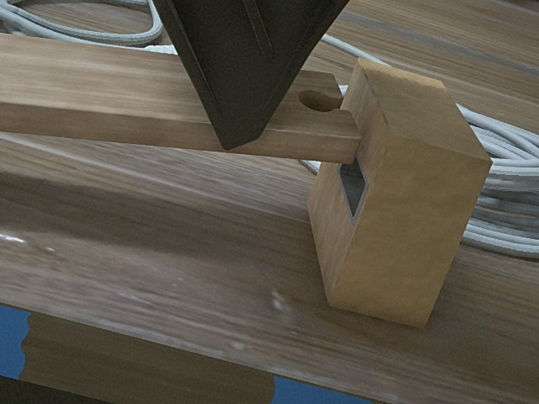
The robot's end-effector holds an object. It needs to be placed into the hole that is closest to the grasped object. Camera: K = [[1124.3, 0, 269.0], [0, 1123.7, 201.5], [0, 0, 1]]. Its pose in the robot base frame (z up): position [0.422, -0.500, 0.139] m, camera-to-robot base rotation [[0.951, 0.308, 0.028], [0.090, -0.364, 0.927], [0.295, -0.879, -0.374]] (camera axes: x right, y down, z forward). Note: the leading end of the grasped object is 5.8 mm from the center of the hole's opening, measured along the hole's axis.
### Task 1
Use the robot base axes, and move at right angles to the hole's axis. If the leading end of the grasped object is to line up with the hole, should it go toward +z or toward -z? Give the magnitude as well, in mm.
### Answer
-z, 14.1 mm
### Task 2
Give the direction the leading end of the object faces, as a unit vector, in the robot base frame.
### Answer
[0.93, 0.36, 0.09]
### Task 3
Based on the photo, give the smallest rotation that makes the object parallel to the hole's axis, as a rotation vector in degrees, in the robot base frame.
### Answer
[-1, 5, -13]
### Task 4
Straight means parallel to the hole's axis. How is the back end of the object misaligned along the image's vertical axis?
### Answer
Tilted down
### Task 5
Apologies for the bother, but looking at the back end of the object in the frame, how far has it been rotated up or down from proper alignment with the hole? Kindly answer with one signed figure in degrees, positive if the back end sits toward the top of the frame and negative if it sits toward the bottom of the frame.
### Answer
-9°
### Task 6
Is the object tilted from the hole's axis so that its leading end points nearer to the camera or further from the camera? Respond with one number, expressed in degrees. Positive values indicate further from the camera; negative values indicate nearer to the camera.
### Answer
10
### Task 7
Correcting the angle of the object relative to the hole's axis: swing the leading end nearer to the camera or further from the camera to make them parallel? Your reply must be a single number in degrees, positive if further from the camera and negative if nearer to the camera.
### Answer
-10
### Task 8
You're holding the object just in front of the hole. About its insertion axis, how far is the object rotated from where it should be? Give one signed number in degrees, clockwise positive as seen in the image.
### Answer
+14°
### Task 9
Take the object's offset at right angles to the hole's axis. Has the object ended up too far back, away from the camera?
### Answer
Yes
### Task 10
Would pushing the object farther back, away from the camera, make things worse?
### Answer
Yes
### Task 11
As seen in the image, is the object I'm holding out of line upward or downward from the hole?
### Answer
upward
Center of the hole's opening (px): [351, 177]
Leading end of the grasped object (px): [343, 117]
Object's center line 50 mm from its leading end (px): [202, 102]
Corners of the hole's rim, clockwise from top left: [350, 139], [365, 184], [353, 218], [339, 171]
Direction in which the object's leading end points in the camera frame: [0.94, 0.07, 0.33]
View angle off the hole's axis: 77 deg
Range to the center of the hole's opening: 37.7 cm
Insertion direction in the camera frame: [0.95, 0.25, 0.17]
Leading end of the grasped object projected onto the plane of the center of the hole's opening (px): [359, 122]
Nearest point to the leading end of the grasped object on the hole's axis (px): [335, 173]
